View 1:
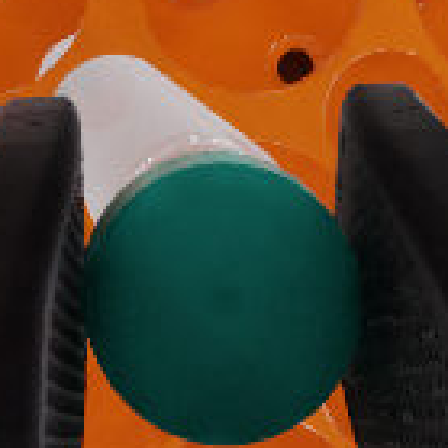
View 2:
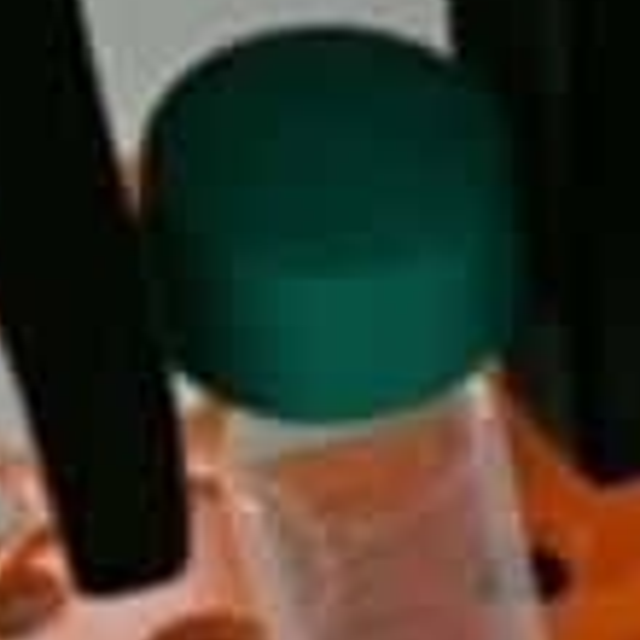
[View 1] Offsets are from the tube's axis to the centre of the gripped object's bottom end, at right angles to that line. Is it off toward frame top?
No
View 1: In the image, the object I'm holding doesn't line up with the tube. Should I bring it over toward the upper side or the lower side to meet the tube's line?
upper
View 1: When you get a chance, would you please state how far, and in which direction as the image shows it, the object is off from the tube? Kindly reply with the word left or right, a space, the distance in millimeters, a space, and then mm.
left 0.8 mm
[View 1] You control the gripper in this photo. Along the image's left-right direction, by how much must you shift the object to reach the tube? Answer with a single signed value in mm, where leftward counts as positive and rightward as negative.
-0.8 mm
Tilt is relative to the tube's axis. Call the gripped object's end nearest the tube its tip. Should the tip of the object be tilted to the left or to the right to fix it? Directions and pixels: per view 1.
The tip should be tilted to the left.
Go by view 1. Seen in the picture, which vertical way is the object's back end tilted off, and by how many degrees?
Up, 10.7°
